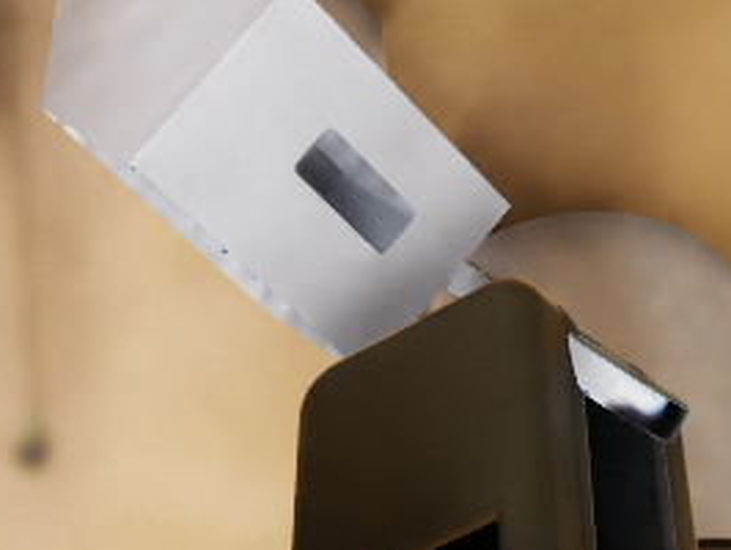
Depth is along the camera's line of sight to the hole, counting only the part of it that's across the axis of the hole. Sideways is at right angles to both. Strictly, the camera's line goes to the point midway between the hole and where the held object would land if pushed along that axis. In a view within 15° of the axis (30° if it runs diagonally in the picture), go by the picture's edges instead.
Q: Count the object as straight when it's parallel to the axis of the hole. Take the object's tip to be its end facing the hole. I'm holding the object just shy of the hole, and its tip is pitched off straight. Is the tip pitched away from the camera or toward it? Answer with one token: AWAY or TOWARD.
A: TOWARD
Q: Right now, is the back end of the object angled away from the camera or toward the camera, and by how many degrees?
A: Away from the camera, 4 degrees
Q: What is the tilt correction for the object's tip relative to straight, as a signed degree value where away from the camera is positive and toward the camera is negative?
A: +4°
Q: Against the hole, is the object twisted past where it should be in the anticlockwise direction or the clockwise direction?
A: anticlockwise
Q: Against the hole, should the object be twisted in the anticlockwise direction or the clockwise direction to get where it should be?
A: clockwise
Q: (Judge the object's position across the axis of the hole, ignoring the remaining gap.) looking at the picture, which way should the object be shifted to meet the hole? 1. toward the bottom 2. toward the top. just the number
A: 2
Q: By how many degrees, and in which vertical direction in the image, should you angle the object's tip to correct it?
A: 4° down
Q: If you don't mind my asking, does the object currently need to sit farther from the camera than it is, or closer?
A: farther
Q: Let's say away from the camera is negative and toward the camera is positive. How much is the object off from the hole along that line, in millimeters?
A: +2.1 mm
